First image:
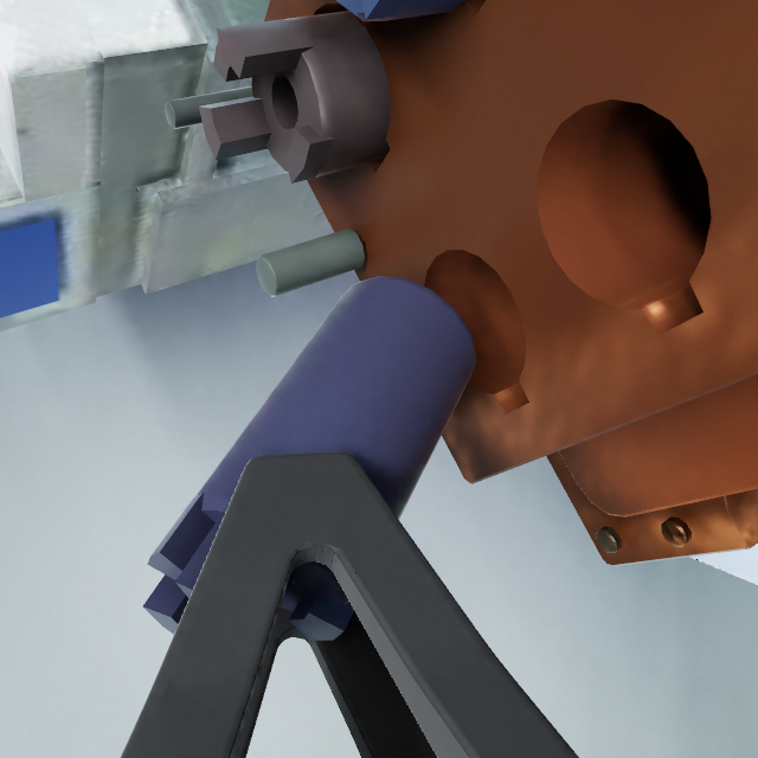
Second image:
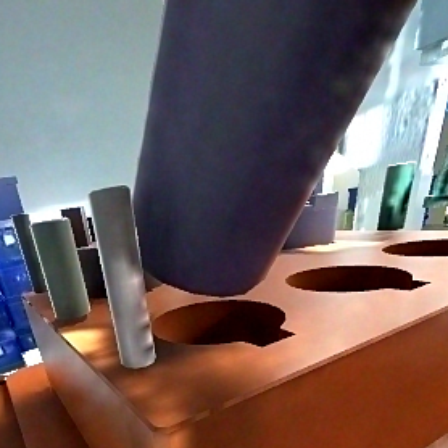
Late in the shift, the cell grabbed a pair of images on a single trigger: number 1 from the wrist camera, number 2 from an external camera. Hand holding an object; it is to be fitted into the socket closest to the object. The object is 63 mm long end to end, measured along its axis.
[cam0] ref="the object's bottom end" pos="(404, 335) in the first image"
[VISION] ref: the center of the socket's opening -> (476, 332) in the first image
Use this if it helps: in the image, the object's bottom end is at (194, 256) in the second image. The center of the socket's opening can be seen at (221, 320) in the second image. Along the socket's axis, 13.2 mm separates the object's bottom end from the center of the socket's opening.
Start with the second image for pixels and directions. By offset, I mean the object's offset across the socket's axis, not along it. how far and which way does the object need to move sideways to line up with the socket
4.8 mm right

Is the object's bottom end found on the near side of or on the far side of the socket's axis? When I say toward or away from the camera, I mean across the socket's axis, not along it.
far side

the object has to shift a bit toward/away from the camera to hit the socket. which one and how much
toward, 3.0 mm

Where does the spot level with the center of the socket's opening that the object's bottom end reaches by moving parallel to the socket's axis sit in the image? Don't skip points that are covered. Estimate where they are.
(199, 318)

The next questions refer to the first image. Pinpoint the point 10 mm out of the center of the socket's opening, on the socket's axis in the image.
(436, 349)

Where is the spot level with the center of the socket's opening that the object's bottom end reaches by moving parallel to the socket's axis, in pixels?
(458, 313)

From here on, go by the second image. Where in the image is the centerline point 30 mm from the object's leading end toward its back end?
(261, 62)

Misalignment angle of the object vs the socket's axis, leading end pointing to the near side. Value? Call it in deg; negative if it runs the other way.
-20

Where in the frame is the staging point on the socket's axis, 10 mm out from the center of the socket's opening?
(219, 272)

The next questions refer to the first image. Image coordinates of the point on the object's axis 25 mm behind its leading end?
(344, 433)

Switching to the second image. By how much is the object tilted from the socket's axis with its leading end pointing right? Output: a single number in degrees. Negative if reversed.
-23

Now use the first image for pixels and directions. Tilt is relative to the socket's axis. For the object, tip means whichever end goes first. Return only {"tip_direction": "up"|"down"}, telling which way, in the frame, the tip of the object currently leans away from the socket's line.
{"tip_direction": "up"}

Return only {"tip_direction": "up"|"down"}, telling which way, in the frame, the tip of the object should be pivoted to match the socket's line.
{"tip_direction": "down"}

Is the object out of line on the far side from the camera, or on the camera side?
On the far side from the camera, 3.0 mm.

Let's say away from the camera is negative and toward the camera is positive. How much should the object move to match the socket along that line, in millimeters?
+3.0 mm
